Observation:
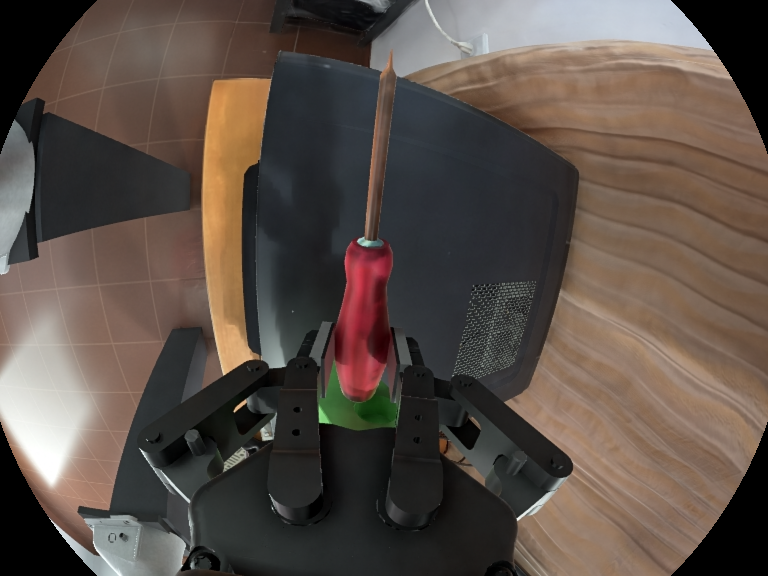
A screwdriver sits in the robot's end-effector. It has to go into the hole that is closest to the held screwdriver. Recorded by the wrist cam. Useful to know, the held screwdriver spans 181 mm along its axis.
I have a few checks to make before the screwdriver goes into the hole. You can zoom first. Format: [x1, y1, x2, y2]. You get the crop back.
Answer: [240, 250, 440, 450]
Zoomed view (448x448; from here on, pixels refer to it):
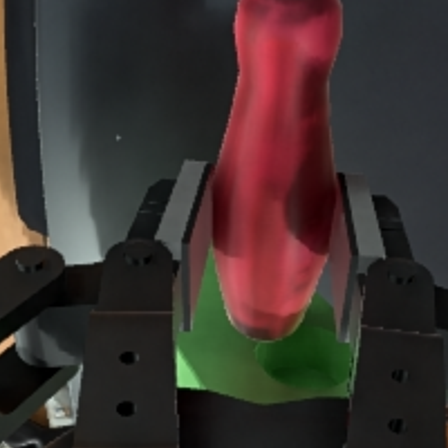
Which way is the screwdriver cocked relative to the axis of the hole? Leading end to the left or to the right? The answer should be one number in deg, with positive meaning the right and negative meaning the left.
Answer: 1
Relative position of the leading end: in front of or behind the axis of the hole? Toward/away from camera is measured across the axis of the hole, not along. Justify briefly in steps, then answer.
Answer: Leading end at [264, 321], hole at [306, 355]
Gap along the axis ≈ 4.8 mm
Pushed straight in, it lands at [263, 334]
Its miss has a component of 15.1 px away from the viewer
Scale that way ≈ 2.19 px/mm
Offset = 15.1 / 2.19 = 6.9 mm
Answer: behind
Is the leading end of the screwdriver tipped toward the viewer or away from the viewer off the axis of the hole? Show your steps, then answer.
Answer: If it were straight, the screwdriver would be seen about 53° from end-on
It's seen about 39° from end-on
Its tail end leans 53 - 39 = 14° toward the viewer, so its leading end points away from the viewer
Answer: away
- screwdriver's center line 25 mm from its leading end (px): [269, 260]
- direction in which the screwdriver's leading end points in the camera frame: [-0.11, 0.87, 0.48]
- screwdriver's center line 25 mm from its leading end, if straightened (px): [272, 246]
